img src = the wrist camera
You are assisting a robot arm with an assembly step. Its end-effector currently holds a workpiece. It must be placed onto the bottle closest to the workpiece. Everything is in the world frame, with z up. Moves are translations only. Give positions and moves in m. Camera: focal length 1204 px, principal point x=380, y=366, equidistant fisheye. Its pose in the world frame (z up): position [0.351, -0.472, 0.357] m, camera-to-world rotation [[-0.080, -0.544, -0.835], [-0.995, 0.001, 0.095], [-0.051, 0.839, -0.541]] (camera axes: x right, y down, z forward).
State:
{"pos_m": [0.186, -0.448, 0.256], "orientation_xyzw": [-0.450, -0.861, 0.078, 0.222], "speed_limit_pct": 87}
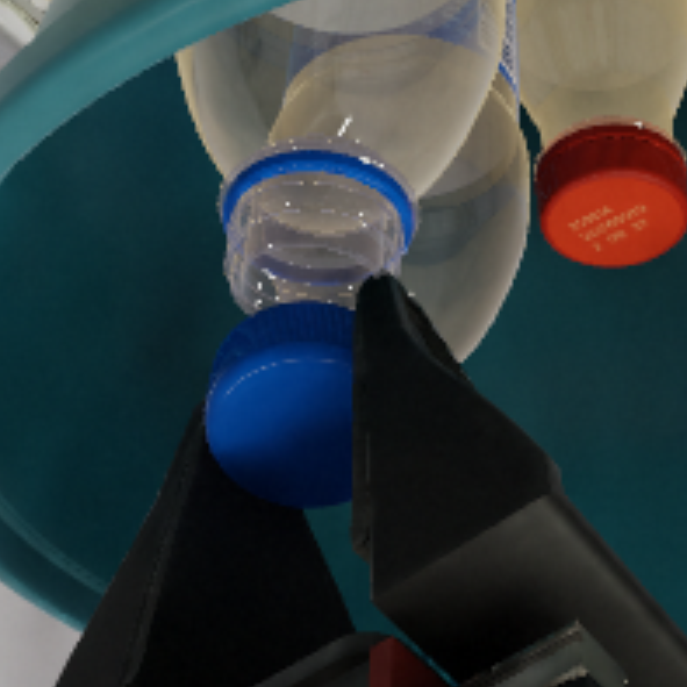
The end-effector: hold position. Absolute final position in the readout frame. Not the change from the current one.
[0.186, -0.448, 0.256]
